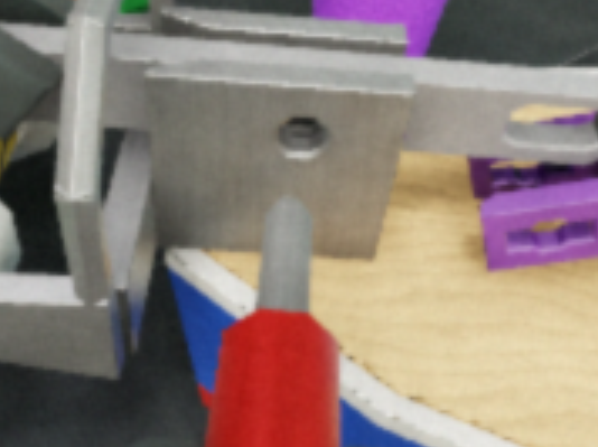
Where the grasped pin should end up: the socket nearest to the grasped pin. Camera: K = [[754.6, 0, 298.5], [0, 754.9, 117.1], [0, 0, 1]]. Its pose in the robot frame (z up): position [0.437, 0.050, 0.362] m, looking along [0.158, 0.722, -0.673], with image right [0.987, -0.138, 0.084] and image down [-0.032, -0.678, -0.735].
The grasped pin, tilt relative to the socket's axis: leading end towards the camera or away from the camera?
away
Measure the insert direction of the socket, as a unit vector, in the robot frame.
[0.16, 0.99, 0.01]
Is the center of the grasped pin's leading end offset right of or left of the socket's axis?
left
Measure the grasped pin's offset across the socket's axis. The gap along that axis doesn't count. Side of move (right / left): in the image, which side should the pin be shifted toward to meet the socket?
Right
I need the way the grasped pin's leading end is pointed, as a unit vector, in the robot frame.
[0.18, 0.96, -0.20]
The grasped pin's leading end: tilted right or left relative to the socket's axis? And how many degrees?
right, 1°
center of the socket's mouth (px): (302, 138)
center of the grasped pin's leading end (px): (289, 205)
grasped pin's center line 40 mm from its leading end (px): (276, 389)
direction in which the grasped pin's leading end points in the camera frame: [0.03, -0.51, 0.86]
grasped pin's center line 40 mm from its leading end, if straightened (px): (280, 424)
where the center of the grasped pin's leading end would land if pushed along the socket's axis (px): (292, 137)
